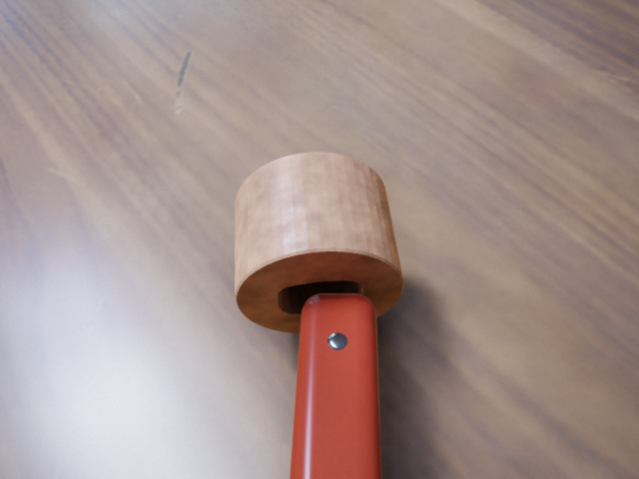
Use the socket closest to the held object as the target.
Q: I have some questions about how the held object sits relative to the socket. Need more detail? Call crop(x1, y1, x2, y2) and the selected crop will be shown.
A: crop(170, 179, 470, 479)
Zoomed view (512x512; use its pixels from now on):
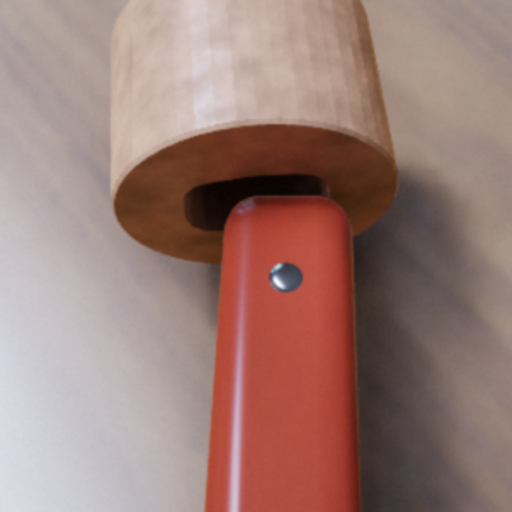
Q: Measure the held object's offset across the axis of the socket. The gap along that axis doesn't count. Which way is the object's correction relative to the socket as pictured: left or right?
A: Left
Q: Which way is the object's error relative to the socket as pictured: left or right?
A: Right
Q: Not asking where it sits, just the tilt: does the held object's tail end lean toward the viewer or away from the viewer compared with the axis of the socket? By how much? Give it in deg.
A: 5 degrees toward
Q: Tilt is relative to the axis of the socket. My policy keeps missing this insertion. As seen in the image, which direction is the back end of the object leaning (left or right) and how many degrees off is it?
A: Left, 7 degrees
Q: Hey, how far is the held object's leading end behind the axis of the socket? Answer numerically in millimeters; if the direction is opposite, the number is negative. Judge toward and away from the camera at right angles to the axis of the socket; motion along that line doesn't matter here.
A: -0.3
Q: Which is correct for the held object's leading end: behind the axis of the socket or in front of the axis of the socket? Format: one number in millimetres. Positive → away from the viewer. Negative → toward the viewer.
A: -0.3
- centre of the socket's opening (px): (256, 202)
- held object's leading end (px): (288, 206)
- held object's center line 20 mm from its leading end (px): (286, 342)
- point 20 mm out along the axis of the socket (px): (269, 342)
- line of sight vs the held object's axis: 57 degrees
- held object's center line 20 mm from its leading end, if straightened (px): (305, 347)
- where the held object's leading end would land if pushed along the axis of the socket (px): (287, 198)
